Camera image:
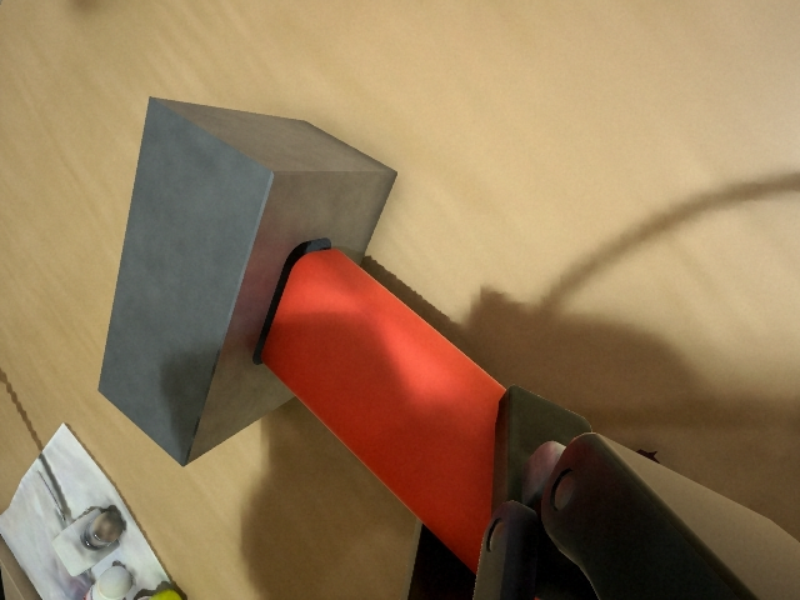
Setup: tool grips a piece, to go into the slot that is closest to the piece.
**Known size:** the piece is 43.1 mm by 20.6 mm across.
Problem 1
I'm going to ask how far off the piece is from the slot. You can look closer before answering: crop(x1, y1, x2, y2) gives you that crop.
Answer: crop(150, 70, 600, 520)
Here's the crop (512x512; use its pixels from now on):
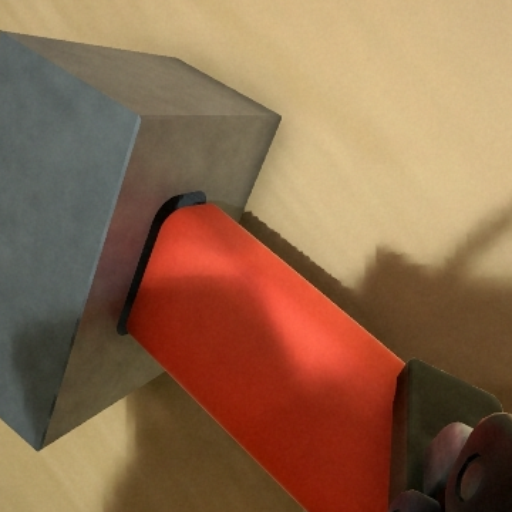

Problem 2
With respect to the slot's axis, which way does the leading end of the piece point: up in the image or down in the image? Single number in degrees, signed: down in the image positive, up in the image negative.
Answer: -7

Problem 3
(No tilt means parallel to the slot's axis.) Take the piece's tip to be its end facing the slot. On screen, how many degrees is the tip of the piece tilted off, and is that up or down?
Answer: 7°, up

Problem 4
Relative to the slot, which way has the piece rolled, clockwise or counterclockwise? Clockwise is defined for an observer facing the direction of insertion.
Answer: counterclockwise

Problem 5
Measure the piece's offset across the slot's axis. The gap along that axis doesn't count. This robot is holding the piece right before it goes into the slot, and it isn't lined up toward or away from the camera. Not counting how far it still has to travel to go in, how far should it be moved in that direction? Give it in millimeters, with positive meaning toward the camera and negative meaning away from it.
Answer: +1.9 mm

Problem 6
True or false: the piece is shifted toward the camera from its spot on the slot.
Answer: False

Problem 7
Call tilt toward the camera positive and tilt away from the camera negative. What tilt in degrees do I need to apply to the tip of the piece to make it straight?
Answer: +5°

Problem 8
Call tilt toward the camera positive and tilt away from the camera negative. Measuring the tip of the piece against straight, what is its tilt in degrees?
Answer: -5°

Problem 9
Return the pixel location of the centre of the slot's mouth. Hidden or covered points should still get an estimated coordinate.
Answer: (161, 265)

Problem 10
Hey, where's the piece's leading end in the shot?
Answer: (170, 270)

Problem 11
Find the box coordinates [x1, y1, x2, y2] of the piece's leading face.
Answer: [126, 202, 216, 331]

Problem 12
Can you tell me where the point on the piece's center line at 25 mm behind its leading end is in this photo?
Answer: (233, 327)

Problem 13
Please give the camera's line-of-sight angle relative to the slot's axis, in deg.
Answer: 64°

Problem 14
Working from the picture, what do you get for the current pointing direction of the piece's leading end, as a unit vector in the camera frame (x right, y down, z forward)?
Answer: [-0.72, -0.58, 0.38]

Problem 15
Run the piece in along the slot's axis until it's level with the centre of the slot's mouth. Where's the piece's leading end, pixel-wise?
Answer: (165, 265)
